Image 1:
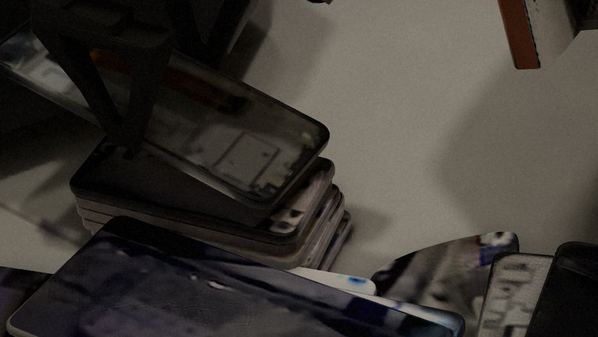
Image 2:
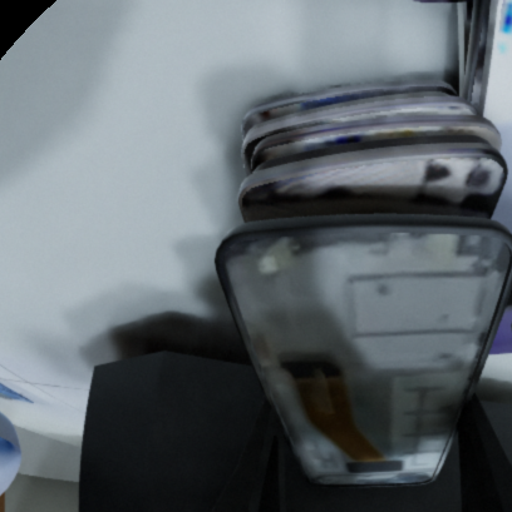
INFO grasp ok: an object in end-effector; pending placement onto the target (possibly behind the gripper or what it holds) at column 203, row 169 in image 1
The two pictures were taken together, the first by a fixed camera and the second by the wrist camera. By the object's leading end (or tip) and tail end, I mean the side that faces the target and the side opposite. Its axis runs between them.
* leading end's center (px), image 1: (158, 101)
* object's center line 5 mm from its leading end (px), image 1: (160, 93)
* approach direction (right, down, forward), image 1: [0.07, 0.84, 0.54]
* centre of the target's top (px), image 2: (362, 302)
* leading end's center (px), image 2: (370, 407)
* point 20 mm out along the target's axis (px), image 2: (364, 350)
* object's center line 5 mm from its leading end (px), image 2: (370, 418)
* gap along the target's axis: 36.4 mm
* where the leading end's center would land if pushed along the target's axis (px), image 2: (366, 327)
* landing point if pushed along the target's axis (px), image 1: (166, 163)
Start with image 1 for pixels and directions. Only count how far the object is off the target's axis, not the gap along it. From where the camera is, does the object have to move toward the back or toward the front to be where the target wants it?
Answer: front
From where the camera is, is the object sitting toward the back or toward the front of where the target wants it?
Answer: back
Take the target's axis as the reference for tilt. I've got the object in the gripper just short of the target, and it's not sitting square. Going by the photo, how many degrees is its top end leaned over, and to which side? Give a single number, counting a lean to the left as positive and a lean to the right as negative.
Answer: -16°
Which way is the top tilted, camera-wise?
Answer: Toward the camera.
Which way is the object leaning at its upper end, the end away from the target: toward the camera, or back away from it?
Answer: Toward the camera
